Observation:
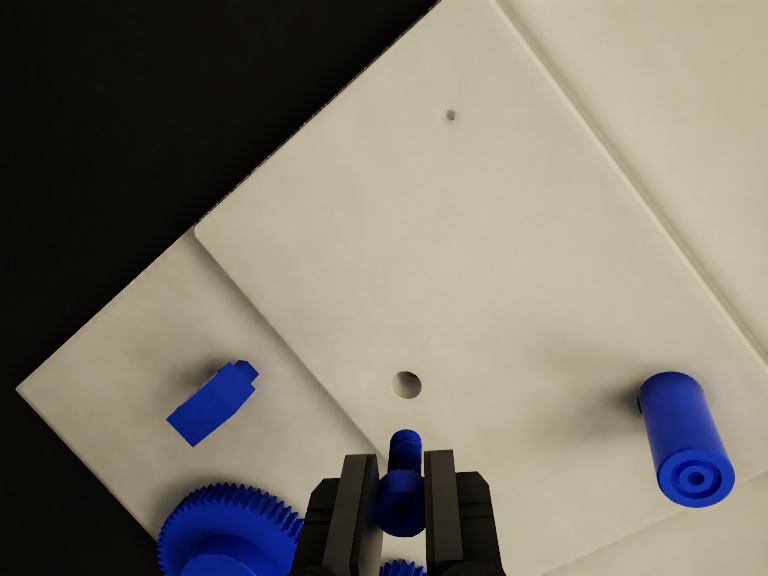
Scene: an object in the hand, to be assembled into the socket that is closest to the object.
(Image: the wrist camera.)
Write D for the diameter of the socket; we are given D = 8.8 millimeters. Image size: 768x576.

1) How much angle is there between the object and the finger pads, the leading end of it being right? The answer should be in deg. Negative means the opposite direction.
+0.1
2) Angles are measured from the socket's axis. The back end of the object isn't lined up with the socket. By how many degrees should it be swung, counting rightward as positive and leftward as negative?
-9.6°
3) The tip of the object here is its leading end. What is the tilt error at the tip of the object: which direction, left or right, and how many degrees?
Left, 9.6°
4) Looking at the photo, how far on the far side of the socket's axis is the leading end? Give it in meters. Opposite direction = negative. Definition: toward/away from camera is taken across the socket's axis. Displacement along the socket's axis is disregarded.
0.0000
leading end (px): [406, 442]
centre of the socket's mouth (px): [406, 385]
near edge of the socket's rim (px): [411, 372]
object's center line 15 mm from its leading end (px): [404, 477]
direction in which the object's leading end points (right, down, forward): [0.06, -0.35, 0.93]
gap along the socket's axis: 0.0269 m
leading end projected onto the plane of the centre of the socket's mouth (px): [424, 393]
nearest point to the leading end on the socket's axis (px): [385, 433]
